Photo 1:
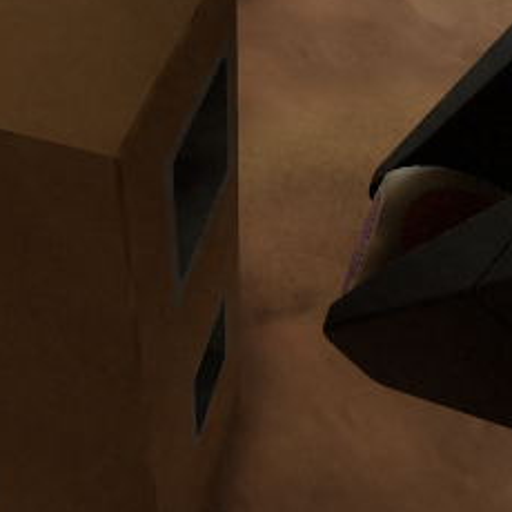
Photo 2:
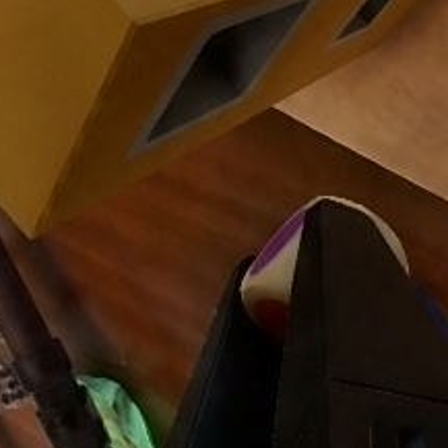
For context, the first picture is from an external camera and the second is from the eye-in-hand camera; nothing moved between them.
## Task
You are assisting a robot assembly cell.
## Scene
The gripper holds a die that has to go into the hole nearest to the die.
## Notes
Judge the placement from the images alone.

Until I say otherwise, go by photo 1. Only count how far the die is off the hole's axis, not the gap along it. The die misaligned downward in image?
Yes
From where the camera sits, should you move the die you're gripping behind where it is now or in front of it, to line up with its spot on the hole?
Behind
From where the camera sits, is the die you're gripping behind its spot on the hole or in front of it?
In front
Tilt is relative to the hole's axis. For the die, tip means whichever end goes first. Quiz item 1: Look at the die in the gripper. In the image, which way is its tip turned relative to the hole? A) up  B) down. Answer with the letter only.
A
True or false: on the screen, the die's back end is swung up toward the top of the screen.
False
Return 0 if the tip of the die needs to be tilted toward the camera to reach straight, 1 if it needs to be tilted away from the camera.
1
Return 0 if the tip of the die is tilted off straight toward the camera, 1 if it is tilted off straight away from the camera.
0
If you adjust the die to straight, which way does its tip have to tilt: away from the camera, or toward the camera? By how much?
Away from the camera, 7.4 degrees
